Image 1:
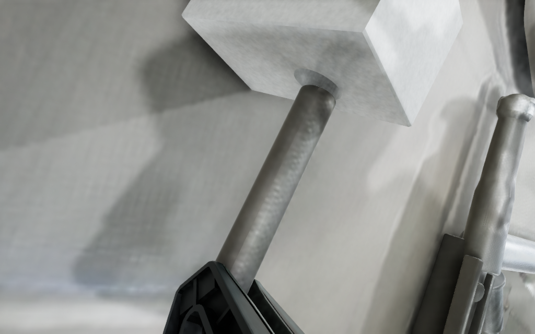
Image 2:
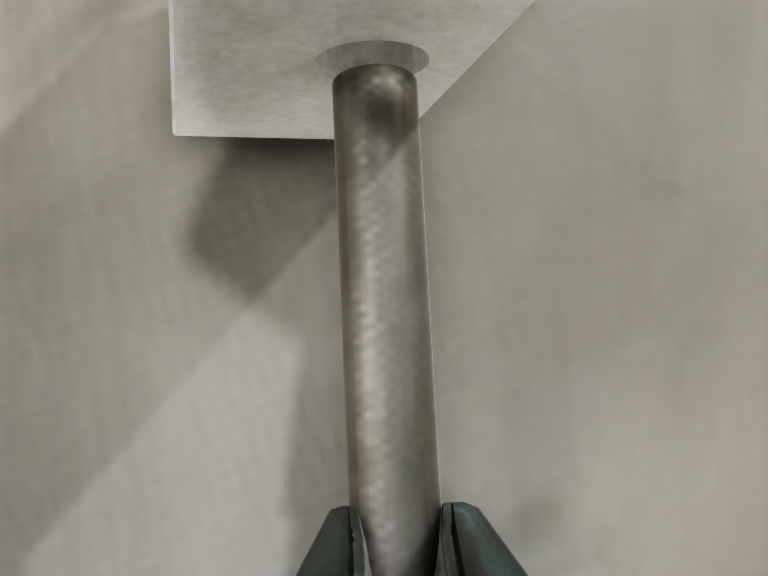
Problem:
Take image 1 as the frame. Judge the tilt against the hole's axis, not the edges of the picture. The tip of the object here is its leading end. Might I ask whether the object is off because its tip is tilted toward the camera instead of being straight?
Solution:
No

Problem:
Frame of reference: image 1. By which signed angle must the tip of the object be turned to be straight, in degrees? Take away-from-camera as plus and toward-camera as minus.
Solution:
-4°

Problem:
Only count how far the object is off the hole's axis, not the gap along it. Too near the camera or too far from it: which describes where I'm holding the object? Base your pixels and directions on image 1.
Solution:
Too near the camera.

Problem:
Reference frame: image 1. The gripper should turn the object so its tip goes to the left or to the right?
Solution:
So the tip goes to the right.

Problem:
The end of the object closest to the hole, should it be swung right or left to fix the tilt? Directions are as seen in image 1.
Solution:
It should be swung right.

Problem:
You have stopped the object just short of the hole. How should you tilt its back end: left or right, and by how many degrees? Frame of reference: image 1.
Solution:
Left, 3°

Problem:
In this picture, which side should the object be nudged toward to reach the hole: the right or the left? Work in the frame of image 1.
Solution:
It should be nudged toward the left.

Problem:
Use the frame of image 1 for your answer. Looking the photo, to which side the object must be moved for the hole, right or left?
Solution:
Left

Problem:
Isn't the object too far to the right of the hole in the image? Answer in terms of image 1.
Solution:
Yes
